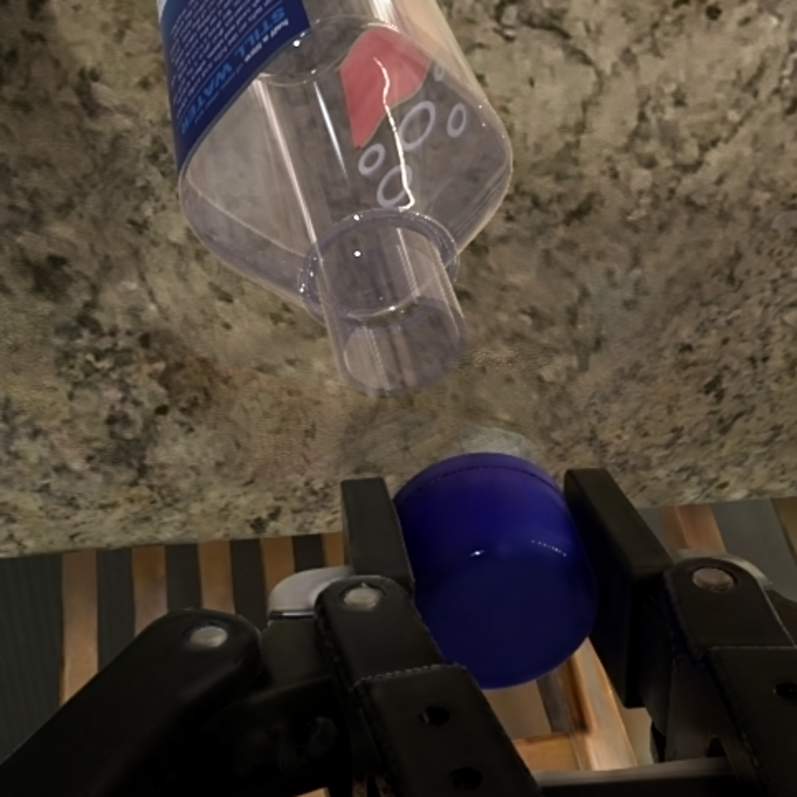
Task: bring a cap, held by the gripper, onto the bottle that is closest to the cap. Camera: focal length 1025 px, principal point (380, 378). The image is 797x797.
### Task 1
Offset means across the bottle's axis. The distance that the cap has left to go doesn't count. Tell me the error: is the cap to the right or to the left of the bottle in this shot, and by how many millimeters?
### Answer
To the right, 2.3 millimeters
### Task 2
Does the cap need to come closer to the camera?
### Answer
Yes.
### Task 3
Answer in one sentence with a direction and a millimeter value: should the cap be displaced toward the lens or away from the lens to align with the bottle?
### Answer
It should be displaced 7.0 mm toward the lens.
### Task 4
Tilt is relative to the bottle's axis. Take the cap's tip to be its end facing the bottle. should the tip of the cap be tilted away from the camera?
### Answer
no
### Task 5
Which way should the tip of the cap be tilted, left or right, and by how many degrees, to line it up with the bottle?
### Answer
Left, 2 degrees
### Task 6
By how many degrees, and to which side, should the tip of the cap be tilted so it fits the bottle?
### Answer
2° to the left
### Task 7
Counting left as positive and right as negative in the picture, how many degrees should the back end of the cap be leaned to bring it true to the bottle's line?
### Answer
-2°
